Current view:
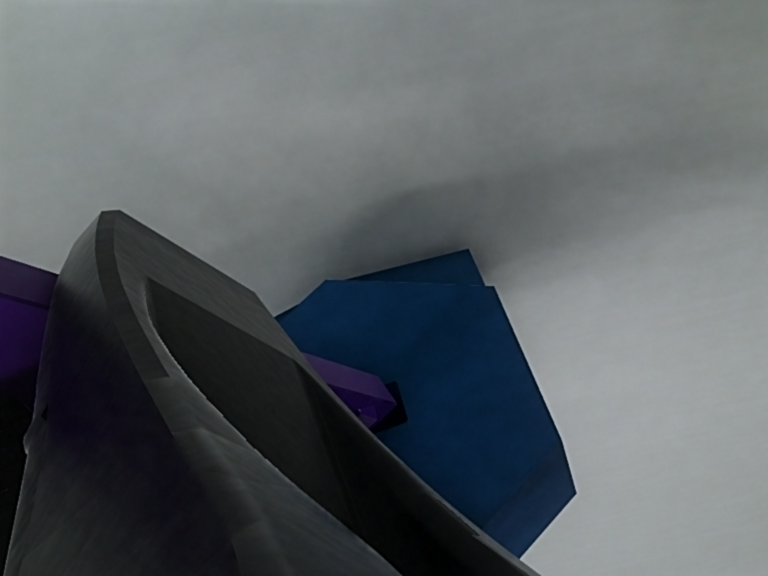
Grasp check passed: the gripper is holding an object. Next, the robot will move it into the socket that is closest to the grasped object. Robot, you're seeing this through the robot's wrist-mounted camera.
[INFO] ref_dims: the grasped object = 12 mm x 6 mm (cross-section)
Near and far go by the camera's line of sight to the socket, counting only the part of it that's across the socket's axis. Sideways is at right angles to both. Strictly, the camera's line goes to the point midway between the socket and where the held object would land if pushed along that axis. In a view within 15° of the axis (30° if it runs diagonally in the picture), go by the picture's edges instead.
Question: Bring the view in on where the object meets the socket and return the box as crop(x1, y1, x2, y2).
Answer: crop(280, 310, 500, 530)
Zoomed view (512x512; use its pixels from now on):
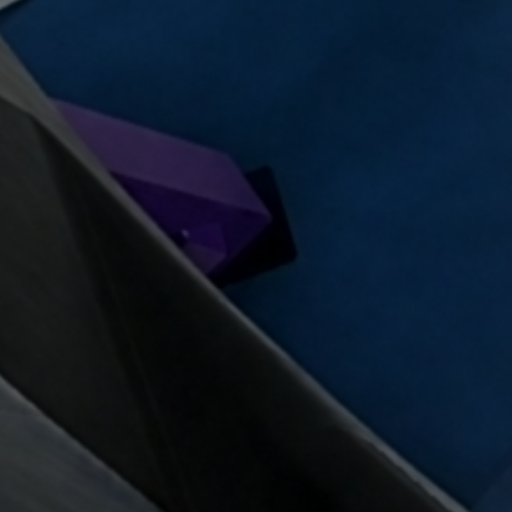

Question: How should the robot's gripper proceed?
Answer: Tilt the object's back end 23° to the right and 12° further from the camera, pivoting on its leading end. Turn it 14° clockwise, as seen from its back end. Move the object 2.7 mm further from the camera. Then push it straight in.
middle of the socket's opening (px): [186, 247]
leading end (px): [188, 246]
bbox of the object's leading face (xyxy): [103, 151, 276, 342]
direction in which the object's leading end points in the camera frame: [0.50, 0.25, 0.83]
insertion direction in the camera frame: [0.29, 0.62, 0.73]
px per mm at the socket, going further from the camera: 12.0
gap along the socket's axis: 3.6 mm
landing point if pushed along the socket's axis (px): [204, 274]
